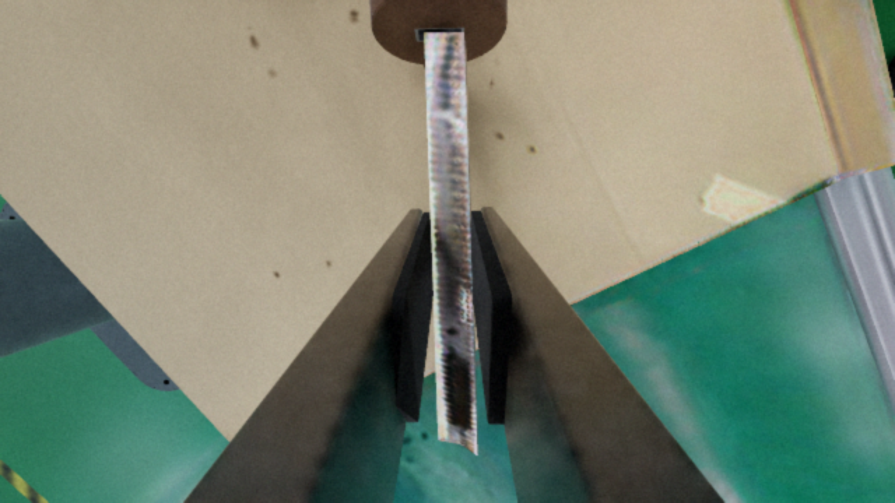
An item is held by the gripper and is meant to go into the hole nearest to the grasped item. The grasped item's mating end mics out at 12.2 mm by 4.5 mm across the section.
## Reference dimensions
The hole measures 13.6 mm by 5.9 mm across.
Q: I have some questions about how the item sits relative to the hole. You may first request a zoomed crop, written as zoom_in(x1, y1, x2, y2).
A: zoom_in(340, 0, 570, 230)
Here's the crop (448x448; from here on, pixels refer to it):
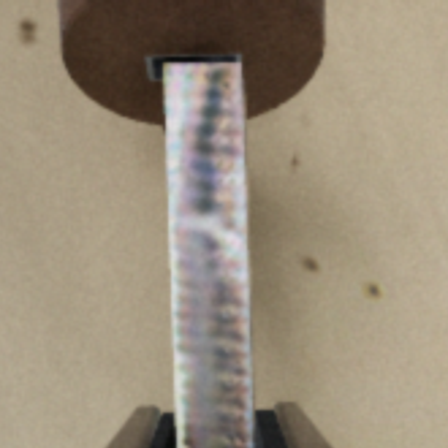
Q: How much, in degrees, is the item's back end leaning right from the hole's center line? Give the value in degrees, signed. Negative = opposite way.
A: 0
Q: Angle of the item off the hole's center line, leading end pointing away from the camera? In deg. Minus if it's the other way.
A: 1
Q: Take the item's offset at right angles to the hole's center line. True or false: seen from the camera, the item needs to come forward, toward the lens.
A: False
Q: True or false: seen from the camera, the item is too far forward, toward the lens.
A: True
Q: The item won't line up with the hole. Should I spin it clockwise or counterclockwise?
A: Spin it 12° clockwise.
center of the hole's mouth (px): [193, 67]
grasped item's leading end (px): [204, 66]
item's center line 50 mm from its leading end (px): [212, 395]
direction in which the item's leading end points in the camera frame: [-0.03, -0.99, -0.16]
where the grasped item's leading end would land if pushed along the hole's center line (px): [204, 39]
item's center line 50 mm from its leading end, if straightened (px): [214, 395]
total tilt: 1°
